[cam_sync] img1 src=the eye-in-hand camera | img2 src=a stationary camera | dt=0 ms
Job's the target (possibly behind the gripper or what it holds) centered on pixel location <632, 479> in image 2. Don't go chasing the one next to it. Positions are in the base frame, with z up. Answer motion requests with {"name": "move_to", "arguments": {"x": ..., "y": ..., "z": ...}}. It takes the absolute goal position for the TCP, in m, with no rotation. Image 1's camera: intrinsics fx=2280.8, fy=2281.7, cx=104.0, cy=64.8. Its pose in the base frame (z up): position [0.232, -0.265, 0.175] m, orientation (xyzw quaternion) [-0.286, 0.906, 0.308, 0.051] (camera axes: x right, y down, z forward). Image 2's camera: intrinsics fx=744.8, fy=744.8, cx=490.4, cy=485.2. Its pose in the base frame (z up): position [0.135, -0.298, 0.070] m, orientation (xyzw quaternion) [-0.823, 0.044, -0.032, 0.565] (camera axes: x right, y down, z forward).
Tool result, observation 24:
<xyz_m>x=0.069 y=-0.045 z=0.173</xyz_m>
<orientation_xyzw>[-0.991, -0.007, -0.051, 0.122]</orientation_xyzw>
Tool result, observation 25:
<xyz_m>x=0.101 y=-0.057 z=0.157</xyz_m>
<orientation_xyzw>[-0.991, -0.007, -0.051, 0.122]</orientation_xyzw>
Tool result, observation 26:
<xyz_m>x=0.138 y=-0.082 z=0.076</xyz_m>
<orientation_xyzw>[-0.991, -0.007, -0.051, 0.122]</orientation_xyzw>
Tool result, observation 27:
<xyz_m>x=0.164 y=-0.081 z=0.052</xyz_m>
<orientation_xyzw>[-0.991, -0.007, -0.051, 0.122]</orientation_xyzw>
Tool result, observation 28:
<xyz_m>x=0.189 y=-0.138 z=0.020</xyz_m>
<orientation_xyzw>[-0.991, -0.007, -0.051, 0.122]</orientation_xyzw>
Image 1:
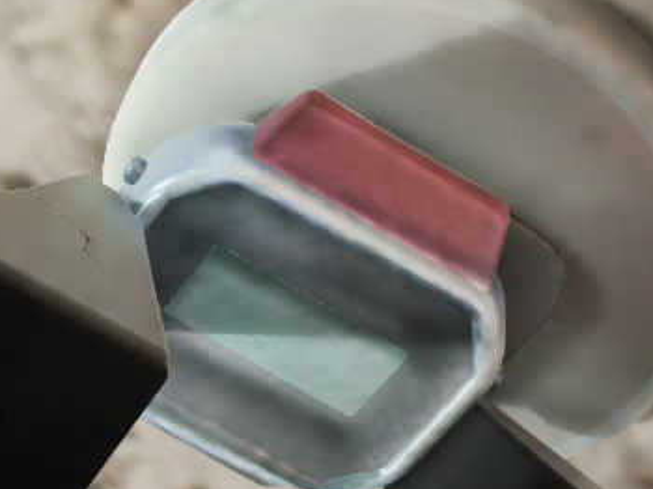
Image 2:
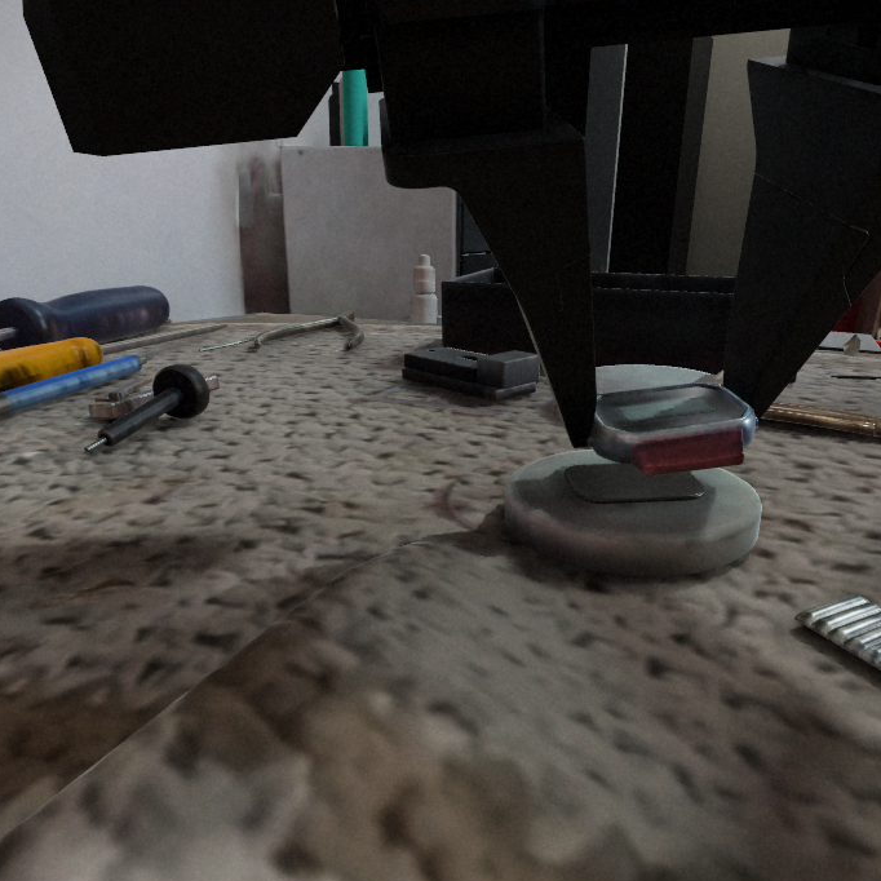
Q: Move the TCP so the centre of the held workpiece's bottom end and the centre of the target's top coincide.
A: {"name": "move_to", "arguments": {"x": 0.182, "y": -0.140, "z": 0.011}}
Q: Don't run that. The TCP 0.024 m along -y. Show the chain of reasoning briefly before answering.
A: Now at x=0.189 y=-0.138 z=0.020
Move by x=0.000 y=-0.024 z=0.000
x: 0.189 + 0.000 = 0.189
y: -0.138 - 0.024 = -0.162
z: 0.020 + 0.000 = 0.020
=> {"name": "move_to", "arguments": {"x": 0.189, "y": -0.162, "z": 0.020}}
